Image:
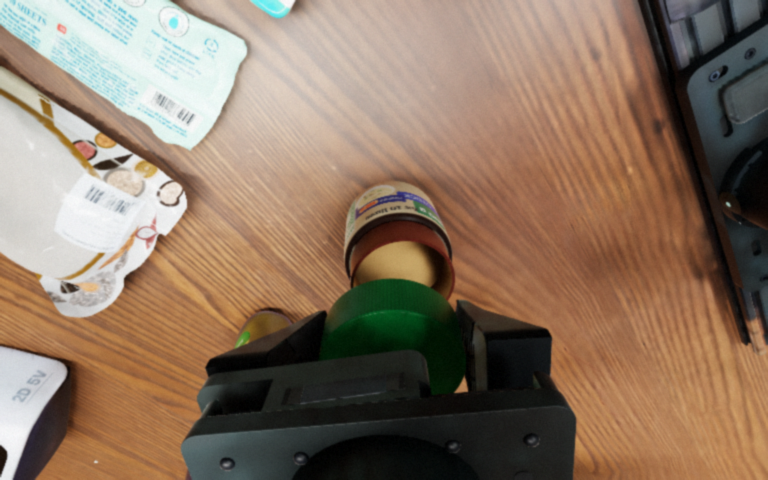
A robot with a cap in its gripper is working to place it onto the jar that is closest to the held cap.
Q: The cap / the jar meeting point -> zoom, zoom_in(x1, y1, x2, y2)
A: zoom_in(290, 190, 530, 430)
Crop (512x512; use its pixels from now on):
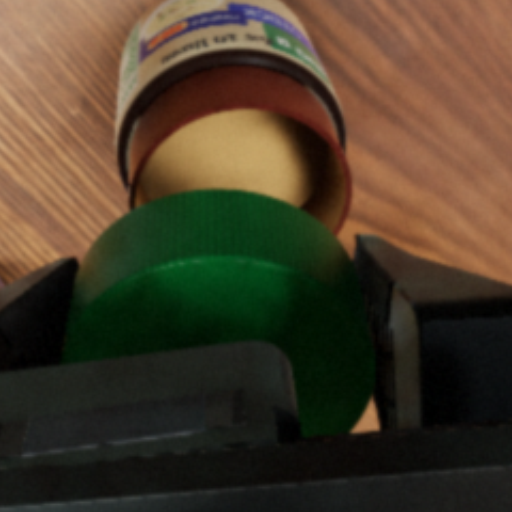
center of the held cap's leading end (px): (216, 307)
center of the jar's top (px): (241, 201)
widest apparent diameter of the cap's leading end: 287 px
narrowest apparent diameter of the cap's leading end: 219 px
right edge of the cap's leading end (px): (360, 292)
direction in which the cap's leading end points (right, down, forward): [0.00, -0.48, 0.88]
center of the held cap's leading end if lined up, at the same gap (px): (255, 275)
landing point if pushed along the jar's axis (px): (207, 230)
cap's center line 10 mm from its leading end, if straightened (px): (220, 338)
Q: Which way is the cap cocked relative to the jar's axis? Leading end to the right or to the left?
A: right
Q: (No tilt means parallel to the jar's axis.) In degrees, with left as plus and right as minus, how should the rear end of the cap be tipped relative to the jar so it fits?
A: -3.7°
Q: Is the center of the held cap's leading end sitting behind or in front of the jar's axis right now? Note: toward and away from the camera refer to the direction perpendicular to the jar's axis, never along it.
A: behind
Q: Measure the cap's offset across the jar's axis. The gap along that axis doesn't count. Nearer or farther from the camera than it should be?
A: farther
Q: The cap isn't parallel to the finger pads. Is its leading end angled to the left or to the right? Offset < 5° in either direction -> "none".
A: none
